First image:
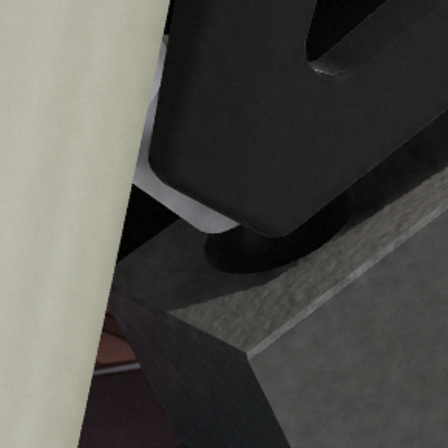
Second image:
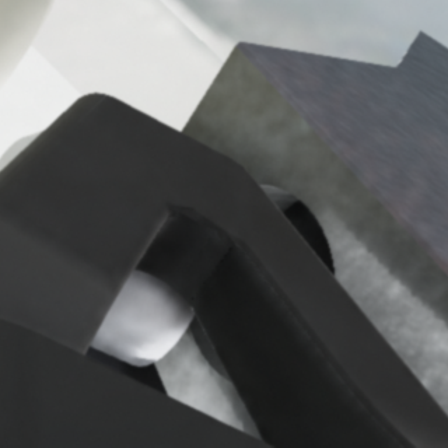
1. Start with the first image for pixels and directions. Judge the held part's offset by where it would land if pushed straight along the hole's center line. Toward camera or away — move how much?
1.6 mm away from the camera.

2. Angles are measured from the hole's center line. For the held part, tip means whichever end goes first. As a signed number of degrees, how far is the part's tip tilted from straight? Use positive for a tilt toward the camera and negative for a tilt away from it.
-9°

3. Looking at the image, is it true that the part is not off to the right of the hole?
Yes

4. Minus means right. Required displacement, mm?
-1.2 mm

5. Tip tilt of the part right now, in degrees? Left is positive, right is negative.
-25°

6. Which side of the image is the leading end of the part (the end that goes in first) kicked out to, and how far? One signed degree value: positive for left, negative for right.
-25°

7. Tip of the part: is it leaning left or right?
Right.
